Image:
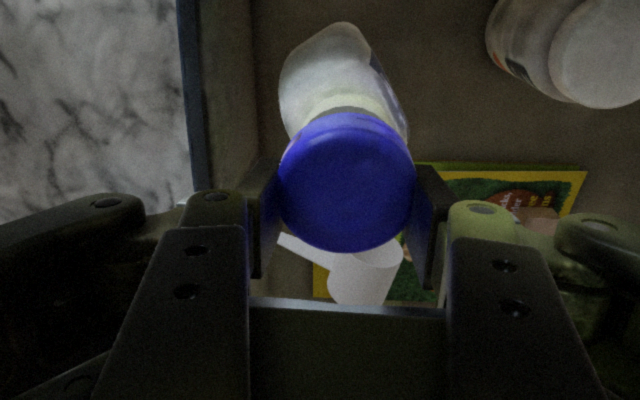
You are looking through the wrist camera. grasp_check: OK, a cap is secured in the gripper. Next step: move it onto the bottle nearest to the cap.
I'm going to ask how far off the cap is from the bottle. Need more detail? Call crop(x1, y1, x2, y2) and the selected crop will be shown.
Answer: crop(230, 40, 490, 300)
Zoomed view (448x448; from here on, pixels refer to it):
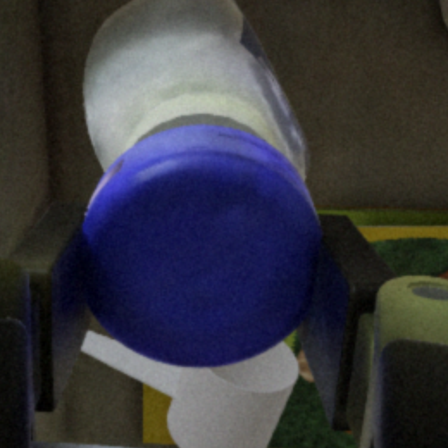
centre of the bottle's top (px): (200, 197)
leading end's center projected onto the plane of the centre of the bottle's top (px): (199, 180)
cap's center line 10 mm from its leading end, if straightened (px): (199, 255)

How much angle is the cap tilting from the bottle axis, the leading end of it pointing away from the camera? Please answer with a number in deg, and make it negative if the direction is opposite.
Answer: -1

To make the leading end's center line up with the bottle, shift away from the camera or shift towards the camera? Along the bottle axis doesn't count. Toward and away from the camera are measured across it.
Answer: away
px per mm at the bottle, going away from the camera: 4.4
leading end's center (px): (199, 230)
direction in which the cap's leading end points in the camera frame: [0.05, -0.50, 0.87]
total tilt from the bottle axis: 1°
